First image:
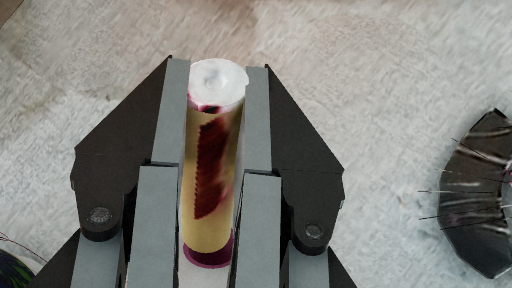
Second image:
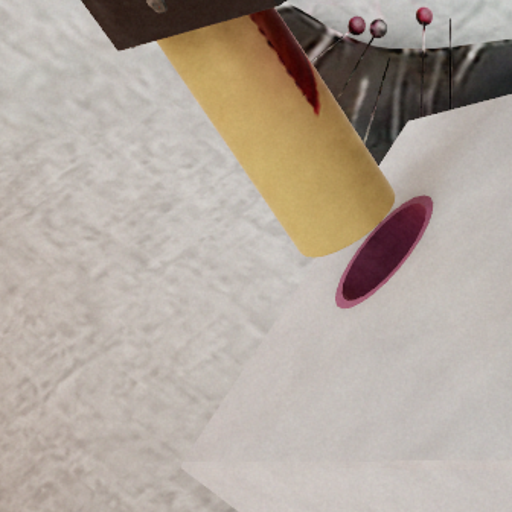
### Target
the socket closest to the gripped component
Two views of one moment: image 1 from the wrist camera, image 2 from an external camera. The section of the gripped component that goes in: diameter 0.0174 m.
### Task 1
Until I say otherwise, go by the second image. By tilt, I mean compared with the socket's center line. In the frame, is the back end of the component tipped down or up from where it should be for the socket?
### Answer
up
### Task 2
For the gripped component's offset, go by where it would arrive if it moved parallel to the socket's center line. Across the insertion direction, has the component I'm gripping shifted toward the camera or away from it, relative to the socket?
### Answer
It has shifted toward the camera.
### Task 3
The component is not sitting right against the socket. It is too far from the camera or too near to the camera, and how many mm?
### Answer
Too near to the camera, by 3 mm.
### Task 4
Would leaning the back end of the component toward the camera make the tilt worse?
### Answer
Yes
